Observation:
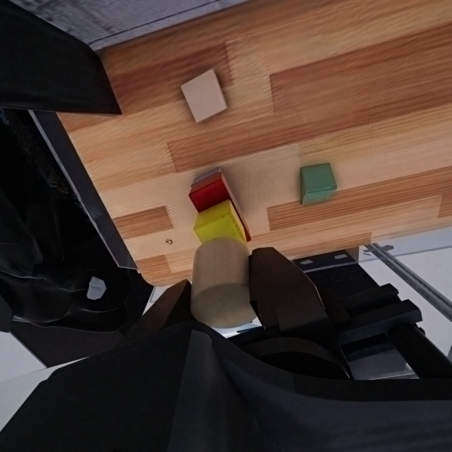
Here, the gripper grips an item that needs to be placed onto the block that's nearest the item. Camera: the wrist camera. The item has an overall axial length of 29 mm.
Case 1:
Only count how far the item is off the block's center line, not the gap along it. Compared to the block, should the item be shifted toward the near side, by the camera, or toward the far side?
Toward the far side, 9.7 mm.

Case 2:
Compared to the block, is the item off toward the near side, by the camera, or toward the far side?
Toward the near side, 9.7 mm.

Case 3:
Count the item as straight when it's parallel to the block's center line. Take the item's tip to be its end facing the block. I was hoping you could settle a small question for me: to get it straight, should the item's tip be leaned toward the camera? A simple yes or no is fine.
No

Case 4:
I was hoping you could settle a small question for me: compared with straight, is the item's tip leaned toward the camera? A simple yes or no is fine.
Yes

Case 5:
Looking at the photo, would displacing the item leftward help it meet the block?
Yes

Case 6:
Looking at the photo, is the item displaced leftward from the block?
No

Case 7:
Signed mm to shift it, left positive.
1.3 mm

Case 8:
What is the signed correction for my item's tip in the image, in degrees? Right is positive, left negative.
4°

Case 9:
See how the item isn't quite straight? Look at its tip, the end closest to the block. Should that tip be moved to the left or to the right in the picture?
Right
